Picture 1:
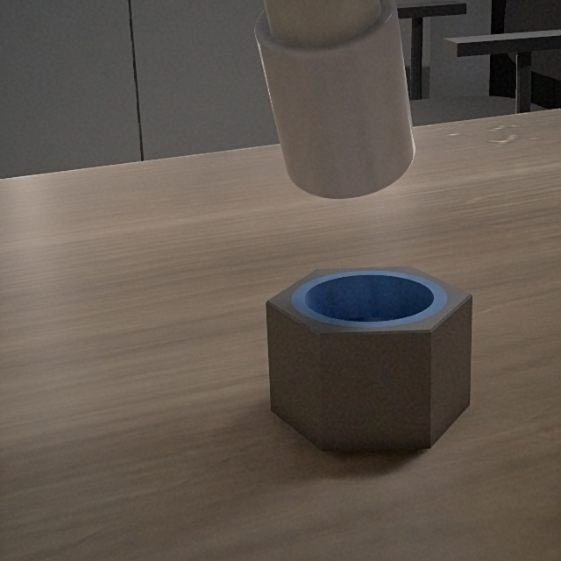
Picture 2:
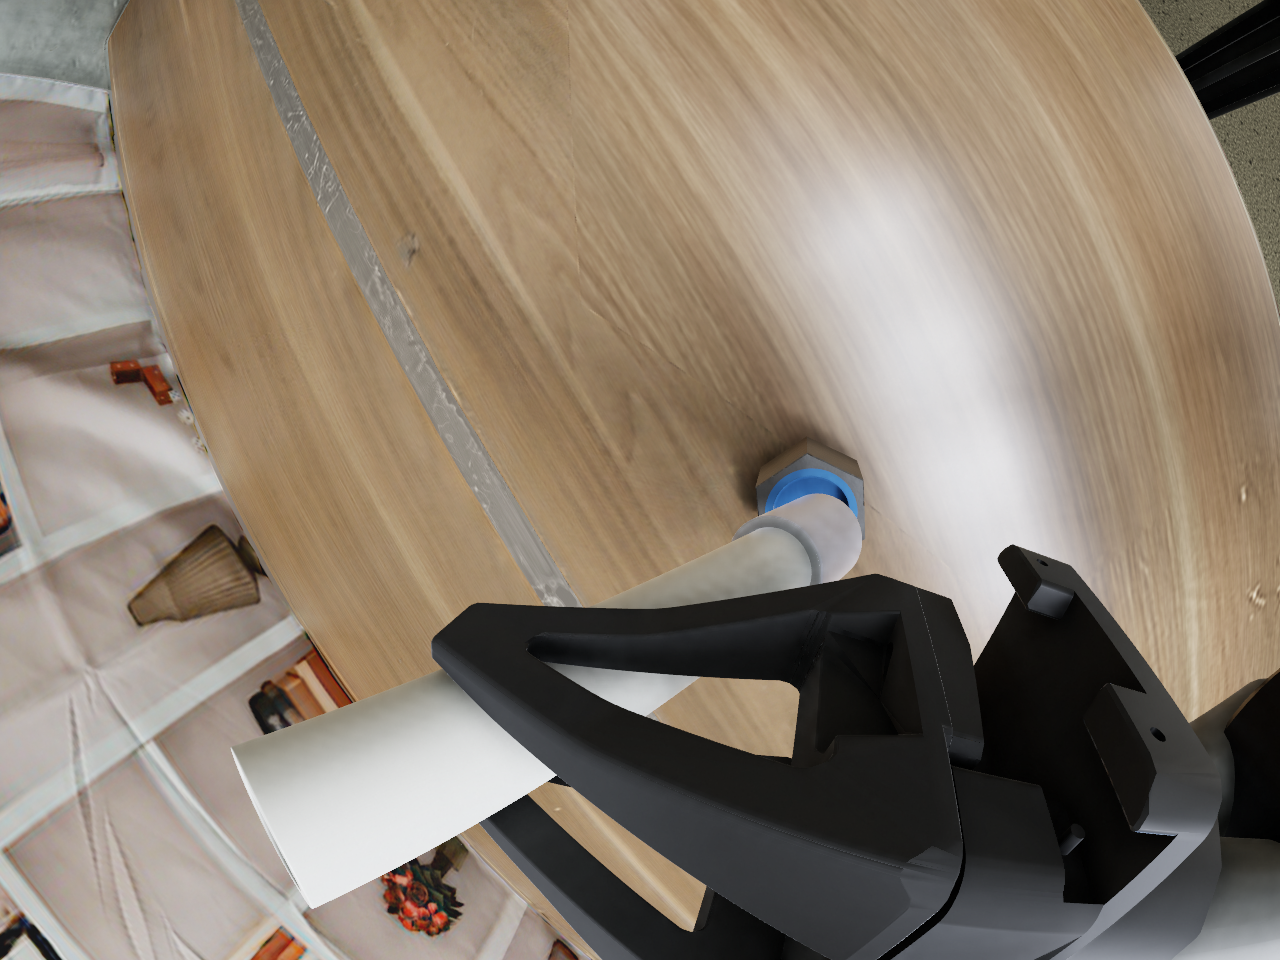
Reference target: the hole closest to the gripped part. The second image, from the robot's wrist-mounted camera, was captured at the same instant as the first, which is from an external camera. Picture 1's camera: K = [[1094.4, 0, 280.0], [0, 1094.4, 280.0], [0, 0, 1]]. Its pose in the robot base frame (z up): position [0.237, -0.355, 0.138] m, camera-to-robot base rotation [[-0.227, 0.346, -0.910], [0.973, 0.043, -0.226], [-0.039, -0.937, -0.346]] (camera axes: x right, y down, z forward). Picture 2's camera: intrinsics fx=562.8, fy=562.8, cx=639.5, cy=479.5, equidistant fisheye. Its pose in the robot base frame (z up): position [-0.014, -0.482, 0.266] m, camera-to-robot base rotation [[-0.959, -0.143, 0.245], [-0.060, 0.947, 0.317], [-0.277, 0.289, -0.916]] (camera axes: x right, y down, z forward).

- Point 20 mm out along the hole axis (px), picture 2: (811, 531)
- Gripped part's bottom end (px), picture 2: (821, 536)
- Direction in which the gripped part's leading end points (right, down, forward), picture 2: [0.63, -0.15, 0.76]
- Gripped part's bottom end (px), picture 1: (350, 160)
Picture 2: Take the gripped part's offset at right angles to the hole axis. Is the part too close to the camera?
Yes.
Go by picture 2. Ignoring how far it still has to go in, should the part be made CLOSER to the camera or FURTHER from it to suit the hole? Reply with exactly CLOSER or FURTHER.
FURTHER
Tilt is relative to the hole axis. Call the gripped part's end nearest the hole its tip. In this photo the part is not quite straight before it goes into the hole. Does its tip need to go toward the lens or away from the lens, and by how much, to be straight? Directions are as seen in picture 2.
Toward the lens, 9°
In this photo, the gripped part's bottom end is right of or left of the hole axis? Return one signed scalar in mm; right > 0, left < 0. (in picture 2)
3.7
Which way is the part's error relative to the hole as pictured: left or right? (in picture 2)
Right
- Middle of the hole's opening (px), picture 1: (368, 297)
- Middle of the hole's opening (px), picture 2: (811, 513)
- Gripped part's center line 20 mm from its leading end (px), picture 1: (338, 95)
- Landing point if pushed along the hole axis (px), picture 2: (819, 504)
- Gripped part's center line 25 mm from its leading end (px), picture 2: (794, 554)
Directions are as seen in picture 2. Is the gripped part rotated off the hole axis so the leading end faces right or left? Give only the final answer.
Right
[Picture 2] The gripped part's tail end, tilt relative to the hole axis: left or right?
Left
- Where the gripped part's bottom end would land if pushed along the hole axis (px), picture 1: (353, 292)
